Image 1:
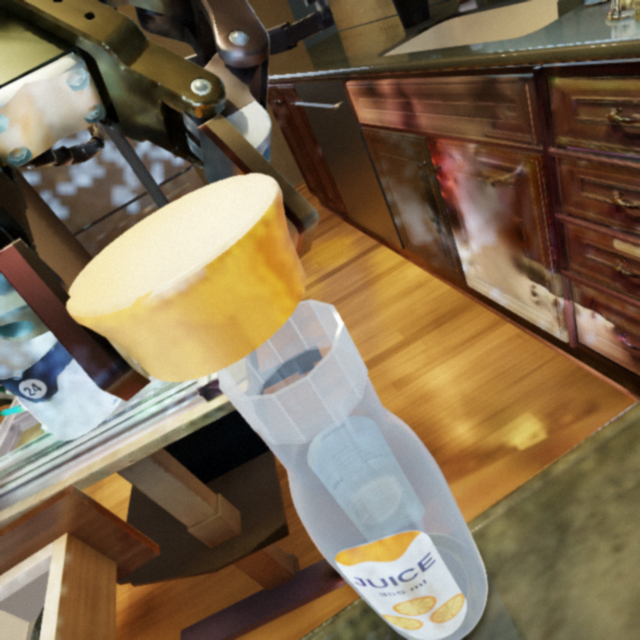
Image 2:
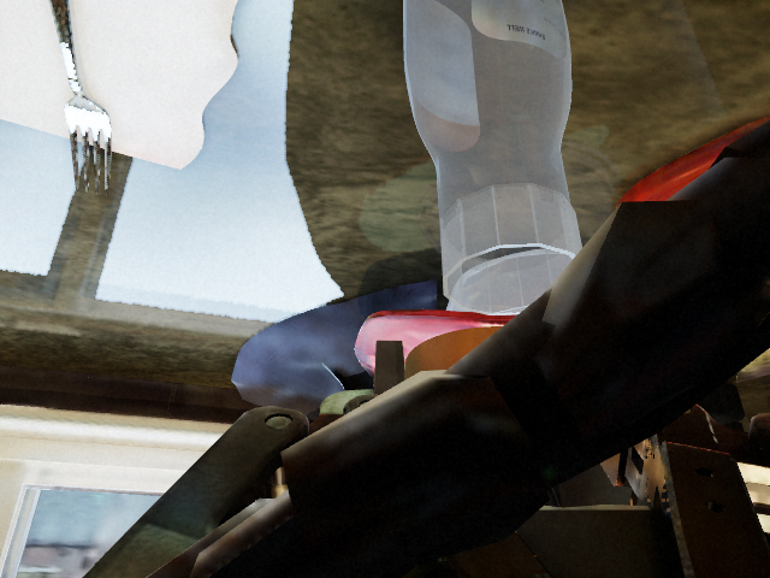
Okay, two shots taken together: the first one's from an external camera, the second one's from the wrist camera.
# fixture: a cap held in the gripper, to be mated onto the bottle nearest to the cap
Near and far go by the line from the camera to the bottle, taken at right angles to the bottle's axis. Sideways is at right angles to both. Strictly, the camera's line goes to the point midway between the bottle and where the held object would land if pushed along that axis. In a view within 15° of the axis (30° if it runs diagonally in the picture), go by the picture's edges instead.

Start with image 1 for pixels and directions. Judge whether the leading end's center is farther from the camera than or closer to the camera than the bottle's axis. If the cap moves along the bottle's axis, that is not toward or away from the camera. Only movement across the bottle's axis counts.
closer

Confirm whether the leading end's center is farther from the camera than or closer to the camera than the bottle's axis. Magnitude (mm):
closer, 8.0 mm

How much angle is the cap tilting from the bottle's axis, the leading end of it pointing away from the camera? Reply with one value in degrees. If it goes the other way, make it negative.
0

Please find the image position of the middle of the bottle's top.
x=277, y=345

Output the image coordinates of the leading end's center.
x=224, y=313

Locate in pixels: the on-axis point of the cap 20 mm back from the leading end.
x=177, y=247

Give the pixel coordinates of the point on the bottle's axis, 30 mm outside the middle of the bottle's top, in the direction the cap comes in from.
x=224, y=263

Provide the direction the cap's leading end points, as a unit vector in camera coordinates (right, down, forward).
[0.41, 0.73, 0.55]

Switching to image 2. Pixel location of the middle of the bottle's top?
x=513, y=282

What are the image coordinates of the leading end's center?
x=486, y=361

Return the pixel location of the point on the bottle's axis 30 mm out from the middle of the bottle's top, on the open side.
x=524, y=380

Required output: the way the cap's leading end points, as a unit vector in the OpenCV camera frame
[0.01, -0.87, 0.50]

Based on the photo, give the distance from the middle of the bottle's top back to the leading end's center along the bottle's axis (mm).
22.1 mm

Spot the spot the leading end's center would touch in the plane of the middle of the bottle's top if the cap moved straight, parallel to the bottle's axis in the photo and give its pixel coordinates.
x=480, y=292

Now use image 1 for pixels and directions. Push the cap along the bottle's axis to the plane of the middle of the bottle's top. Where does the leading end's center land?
x=266, y=372
